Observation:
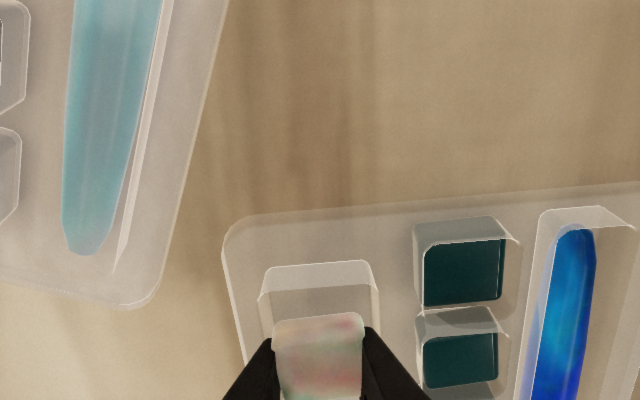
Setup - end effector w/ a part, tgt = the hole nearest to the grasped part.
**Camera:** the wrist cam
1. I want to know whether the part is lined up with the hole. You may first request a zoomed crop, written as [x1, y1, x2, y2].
[190, 170, 420, 400]
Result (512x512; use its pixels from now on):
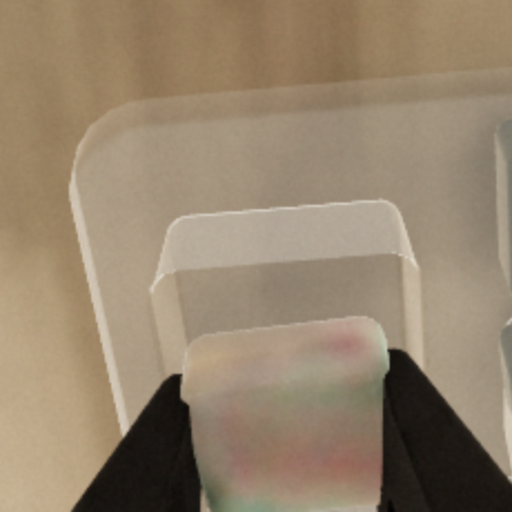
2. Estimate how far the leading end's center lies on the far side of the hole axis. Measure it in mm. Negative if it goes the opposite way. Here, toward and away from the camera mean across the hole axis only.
0
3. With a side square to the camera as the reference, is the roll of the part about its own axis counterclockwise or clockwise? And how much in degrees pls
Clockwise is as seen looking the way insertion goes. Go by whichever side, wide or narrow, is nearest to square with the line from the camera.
6.9° counterclockwise
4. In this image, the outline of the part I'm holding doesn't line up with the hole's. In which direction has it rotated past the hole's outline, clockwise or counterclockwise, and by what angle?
Counterclockwise, 3.1°.
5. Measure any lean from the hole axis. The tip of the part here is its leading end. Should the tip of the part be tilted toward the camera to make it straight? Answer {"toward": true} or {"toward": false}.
{"toward": true}
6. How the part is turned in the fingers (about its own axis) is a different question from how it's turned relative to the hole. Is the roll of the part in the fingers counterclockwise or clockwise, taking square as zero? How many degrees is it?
7.5° counterclockwise
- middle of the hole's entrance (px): (293,362)
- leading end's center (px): (293,385)
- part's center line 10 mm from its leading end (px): (295,455)
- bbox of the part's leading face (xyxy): [184, 305, 396, 459]
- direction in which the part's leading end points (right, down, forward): [-0.01, -0.42, 0.91]
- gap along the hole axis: 3 mm
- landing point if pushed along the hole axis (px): (293,364)
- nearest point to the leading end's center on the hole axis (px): (294,383)
